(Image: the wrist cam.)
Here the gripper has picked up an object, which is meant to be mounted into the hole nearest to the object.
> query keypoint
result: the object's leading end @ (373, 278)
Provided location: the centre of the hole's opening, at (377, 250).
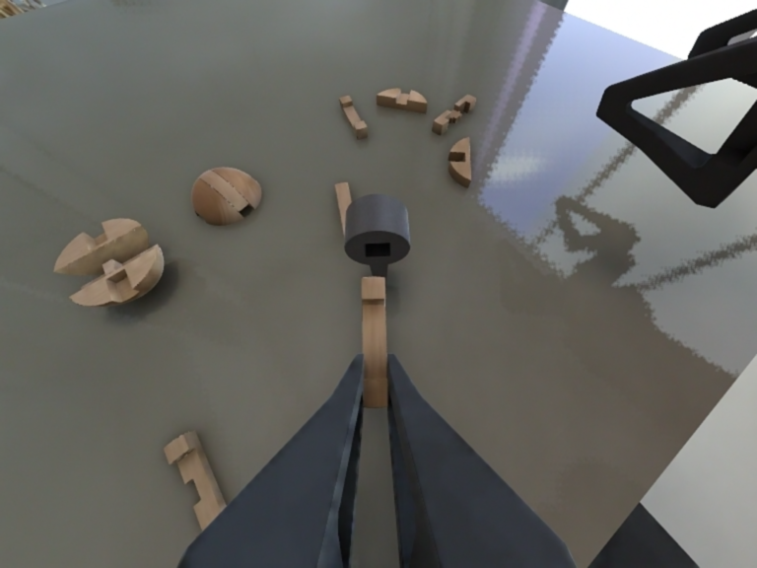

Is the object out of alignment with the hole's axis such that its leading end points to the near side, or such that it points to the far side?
Near side
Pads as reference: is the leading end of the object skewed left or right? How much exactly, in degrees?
Left, 2°
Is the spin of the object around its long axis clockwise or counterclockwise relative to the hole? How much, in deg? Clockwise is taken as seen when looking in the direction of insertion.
Clockwise, 3°
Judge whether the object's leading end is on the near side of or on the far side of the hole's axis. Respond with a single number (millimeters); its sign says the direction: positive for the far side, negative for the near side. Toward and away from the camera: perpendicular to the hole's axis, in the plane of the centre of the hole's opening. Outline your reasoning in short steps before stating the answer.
Leading end at (373, 278), hole at (377, 250)
Gap along the axis ≈ 15.8 mm
Pushed straight in, it lands at (372, 250)
Its miss has a component of 0.2 px to the far side
Scale that way ≈ 1.02 px/mm
Offset = 0.2 / 1.02 = 0.2 mm
=> +0.2
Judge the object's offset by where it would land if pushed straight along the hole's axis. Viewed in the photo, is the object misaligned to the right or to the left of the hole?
Left
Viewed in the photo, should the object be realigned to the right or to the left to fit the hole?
Right
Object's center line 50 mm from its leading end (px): (375, 386)
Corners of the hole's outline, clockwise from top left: (363, 243), (390, 242), (390, 256), (365, 257)
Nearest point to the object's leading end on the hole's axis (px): (378, 277)
